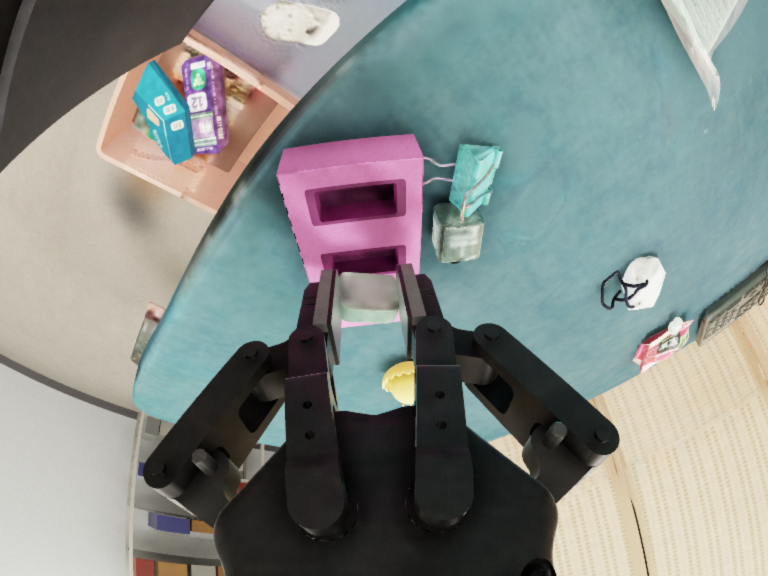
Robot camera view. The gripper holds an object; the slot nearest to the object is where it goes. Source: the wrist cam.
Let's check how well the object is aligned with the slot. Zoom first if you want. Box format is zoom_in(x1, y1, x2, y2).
zoom_in(300, 220, 430, 350)
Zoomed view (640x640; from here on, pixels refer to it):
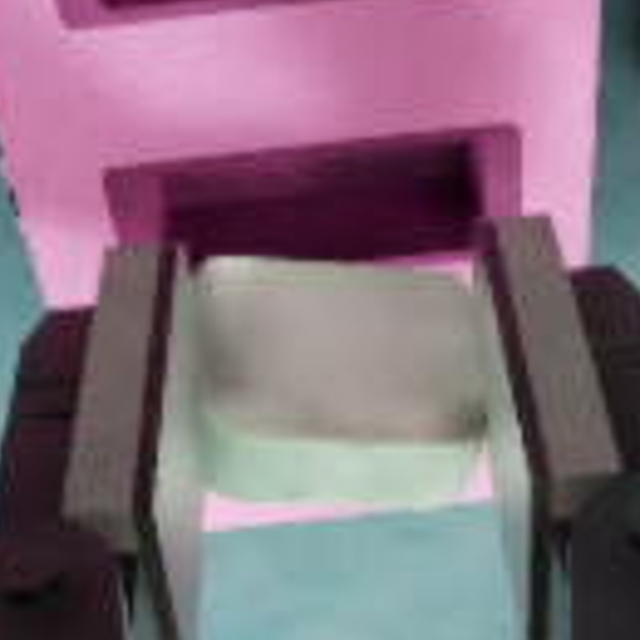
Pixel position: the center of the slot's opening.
[318, 213]
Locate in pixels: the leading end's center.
[326, 297]
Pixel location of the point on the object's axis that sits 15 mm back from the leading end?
[336, 419]
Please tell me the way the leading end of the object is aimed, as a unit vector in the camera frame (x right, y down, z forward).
[-0.10, -0.75, 0.66]
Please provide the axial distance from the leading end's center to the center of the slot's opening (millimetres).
8
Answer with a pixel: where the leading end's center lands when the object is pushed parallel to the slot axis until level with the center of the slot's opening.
[320, 234]
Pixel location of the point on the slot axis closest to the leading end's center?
[324, 277]
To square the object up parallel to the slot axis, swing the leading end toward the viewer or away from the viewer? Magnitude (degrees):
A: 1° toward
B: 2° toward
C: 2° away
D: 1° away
B
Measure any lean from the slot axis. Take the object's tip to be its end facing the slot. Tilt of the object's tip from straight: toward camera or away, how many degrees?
Away, 2°
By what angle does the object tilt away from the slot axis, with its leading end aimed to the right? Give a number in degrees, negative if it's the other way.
+1
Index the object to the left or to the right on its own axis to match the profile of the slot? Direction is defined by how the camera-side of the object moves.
left
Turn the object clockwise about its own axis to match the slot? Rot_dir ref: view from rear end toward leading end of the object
no
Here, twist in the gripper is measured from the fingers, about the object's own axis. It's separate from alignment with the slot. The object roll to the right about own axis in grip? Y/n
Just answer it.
yes
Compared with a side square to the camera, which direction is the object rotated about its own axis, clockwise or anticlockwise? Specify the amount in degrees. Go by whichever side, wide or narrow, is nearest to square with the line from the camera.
12° clockwise
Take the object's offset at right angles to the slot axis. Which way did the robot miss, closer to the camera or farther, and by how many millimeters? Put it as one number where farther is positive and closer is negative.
+3 mm
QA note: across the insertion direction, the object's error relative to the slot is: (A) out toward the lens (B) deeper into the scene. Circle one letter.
B
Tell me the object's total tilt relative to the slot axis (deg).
3
